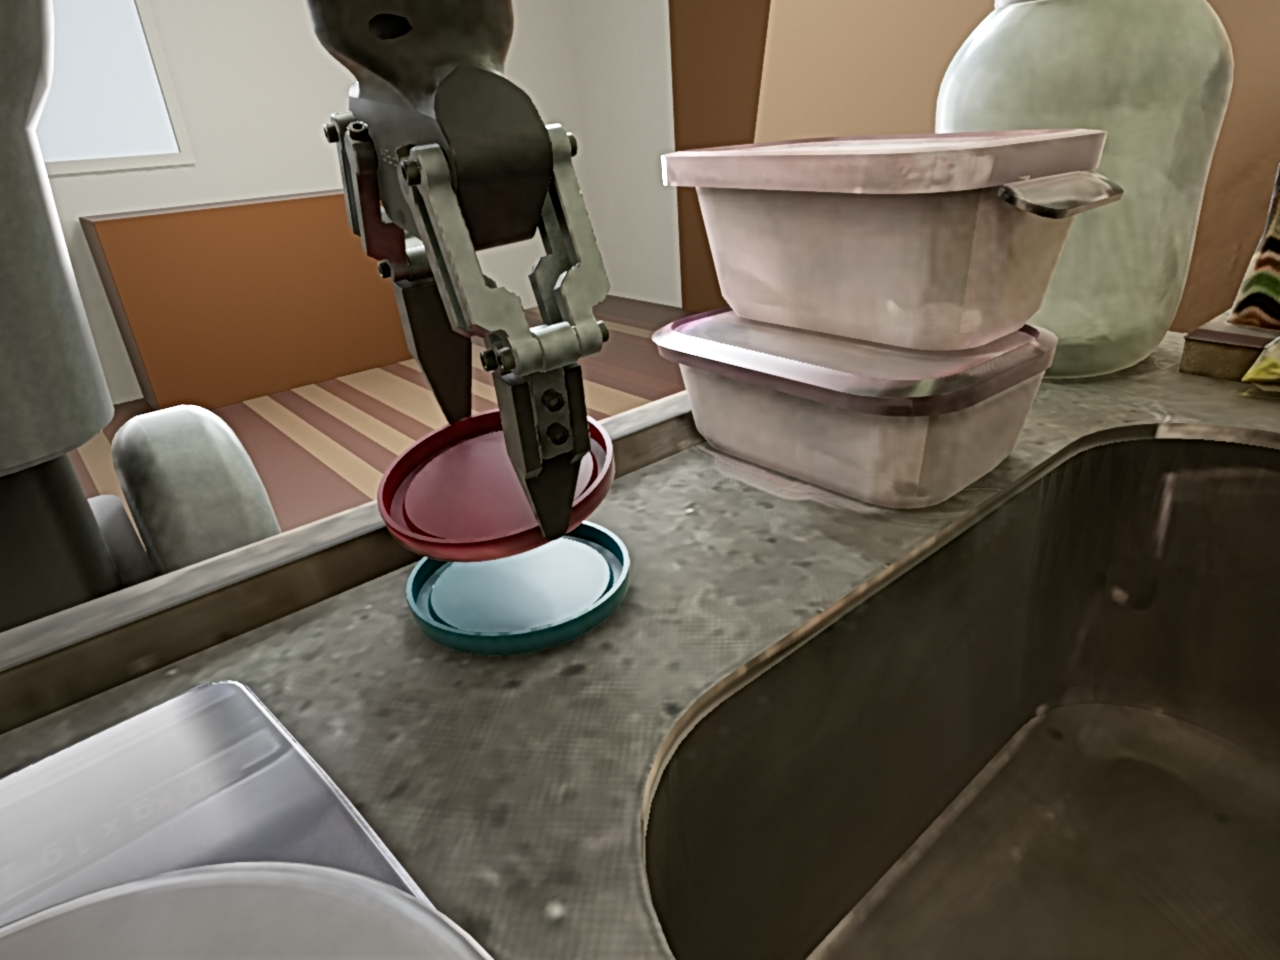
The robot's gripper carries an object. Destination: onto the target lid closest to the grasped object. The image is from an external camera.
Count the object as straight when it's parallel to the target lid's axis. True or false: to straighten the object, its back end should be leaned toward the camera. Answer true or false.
false
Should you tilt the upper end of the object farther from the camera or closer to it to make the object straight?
farther
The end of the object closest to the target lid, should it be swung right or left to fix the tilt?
It should be swung left.
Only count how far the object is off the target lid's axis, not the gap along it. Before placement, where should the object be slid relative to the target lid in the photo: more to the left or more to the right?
It should be slid more to the right.
